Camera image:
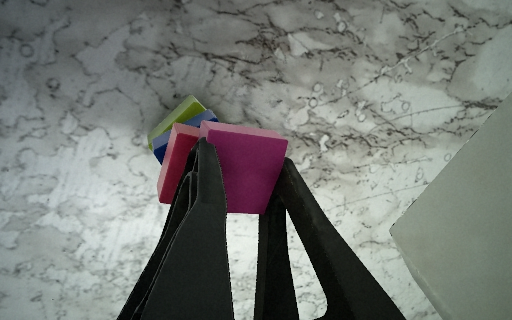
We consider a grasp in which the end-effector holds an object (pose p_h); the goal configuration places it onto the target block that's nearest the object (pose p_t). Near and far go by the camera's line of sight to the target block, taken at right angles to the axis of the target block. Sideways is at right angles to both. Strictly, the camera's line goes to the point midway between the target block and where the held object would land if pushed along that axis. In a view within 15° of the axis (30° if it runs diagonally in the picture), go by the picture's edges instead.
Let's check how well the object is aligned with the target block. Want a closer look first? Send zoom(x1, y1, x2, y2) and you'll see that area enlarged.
zoom(60, 20, 330, 290)
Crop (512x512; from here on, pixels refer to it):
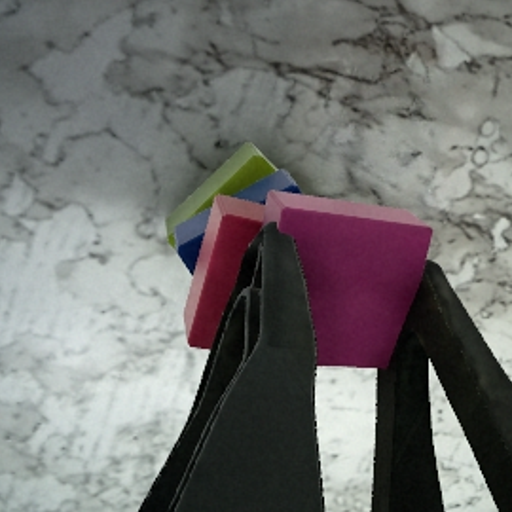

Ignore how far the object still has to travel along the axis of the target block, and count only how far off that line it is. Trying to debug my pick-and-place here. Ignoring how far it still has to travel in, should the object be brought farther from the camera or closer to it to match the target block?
Farther

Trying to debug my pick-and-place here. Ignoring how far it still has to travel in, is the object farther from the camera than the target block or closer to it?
Closer

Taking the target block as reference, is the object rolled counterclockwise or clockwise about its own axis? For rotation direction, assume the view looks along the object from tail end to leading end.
counterclockwise

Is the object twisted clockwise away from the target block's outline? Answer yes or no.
No

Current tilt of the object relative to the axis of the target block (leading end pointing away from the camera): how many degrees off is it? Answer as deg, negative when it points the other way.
2

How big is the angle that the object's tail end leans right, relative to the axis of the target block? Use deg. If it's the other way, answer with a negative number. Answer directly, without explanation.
2

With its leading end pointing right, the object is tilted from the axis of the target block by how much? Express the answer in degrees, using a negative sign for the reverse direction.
-2

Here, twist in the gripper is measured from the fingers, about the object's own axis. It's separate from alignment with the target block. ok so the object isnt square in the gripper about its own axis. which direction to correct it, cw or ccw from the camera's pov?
cw

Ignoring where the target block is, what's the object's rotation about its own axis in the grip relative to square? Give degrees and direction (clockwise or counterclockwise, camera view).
7° counterclockwise

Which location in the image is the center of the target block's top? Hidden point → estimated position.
(277, 296)

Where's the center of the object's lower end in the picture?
(325, 270)

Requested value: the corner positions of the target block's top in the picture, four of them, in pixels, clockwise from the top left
(223, 213), (367, 246), (325, 369), (185, 348)

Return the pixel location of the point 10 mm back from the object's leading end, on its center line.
(339, 286)

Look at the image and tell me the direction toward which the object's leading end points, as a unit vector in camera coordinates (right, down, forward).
[-0.32, -0.32, 0.89]

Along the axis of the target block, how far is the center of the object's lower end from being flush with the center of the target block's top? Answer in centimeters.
0.13 cm

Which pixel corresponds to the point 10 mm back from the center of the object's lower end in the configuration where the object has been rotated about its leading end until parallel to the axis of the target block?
(338, 289)

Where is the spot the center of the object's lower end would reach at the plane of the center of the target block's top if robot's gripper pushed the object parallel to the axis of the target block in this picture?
(324, 267)

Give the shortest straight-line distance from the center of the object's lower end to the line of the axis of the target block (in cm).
1.13
